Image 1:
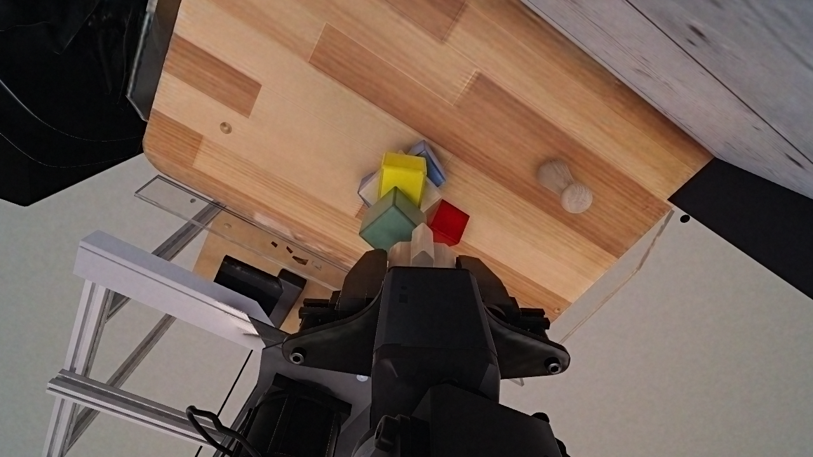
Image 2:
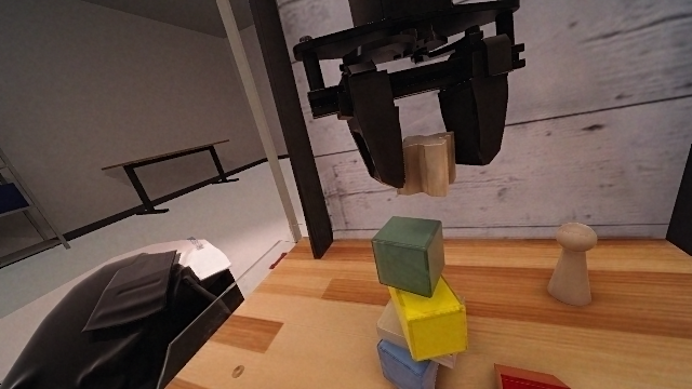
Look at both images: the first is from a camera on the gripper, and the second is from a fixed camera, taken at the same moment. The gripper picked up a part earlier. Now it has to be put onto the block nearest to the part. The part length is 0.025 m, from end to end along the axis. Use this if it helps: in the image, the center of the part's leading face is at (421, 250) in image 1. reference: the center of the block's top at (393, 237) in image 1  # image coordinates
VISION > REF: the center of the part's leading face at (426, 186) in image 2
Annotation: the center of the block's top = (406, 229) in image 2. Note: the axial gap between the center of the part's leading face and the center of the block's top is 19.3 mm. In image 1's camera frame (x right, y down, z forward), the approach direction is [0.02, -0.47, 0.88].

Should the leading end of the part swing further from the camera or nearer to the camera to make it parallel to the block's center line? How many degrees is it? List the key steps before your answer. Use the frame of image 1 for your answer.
If it were straight, the part would be seen about 32° from end-on
It's seen about 34° from end-on
Its rear end leans 34 - 32 = 2° further from the camera, so its leading end points nearer to the camera
So: further, 2°
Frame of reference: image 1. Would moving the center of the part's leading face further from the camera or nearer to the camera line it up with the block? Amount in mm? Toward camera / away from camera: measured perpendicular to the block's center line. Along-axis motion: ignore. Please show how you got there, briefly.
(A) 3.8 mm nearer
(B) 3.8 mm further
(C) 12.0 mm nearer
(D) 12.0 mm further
Image 1: leading end at (421, 250), block at (393, 237)
Image 2: leading end at (426, 186), block at (406, 229)
Let g be the gap along the axis, d the offset away from image 1's camera, and s the offset to the right in image 1
s ≈ 15.9 mm
In image 1 it looks 5.4 mm out along the axis: 0.5 g + 0.87 d - 0.06 s = 5.4
In image 2 it looks 21.2 mm out along the axis: 0.87 g - 0.47 d + 0.17 s = 21.2
Solving: g = 19.2 mm, d = -3.8 mm
So: B
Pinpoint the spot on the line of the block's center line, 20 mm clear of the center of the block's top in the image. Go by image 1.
(391, 255)
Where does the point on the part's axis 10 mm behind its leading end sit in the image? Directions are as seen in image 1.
(421, 261)
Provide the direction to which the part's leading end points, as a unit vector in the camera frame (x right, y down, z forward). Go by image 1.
[0.03, -0.51, 0.86]
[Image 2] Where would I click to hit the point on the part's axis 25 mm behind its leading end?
(422, 139)
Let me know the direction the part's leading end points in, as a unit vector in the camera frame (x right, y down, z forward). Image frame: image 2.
[0.22, 0.91, 0.36]
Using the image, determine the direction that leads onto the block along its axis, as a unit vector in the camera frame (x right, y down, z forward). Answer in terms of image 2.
[0.21, 0.92, 0.32]
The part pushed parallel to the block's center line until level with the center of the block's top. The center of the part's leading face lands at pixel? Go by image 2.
(430, 218)
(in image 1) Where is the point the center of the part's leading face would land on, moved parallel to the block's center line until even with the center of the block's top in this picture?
(420, 232)
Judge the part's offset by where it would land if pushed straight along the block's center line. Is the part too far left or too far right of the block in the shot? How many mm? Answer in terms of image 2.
Right, 13.1 mm
